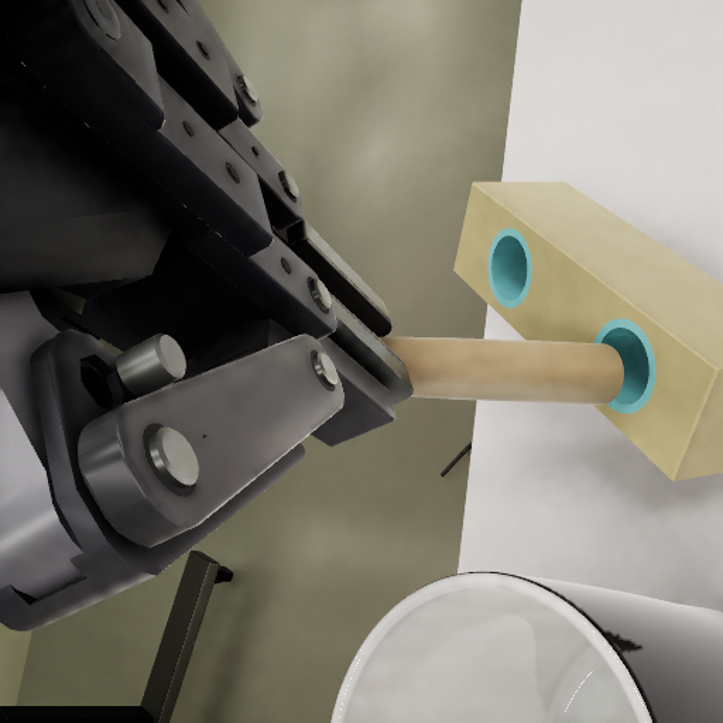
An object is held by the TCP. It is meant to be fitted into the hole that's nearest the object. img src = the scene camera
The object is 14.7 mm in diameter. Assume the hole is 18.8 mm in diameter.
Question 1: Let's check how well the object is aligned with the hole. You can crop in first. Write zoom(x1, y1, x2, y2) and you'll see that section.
zoom(403, 200, 723, 520)
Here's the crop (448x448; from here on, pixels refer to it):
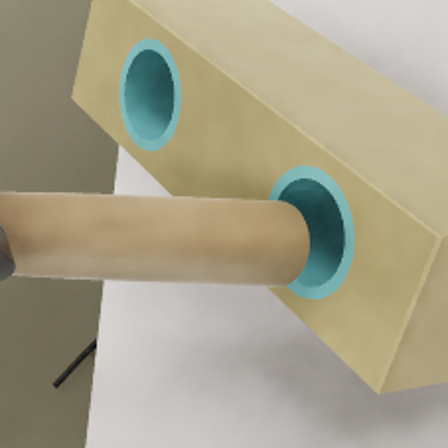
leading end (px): (277, 243)
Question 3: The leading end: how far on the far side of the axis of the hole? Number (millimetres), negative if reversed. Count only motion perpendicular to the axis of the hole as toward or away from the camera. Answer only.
1
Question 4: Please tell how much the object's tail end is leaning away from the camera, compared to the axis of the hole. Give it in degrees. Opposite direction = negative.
-7
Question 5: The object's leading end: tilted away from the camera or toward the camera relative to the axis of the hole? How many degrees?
7° away
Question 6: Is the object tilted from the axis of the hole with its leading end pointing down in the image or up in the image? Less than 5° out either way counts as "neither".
down
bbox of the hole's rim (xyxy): [272, 178, 344, 286]
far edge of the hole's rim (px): (272, 236)
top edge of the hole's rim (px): (300, 178)
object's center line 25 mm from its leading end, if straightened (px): (154, 257)
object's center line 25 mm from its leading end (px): (163, 239)
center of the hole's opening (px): (307, 232)
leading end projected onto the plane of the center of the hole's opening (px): (303, 241)
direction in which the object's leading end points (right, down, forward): [0.87, 0.04, 0.49]
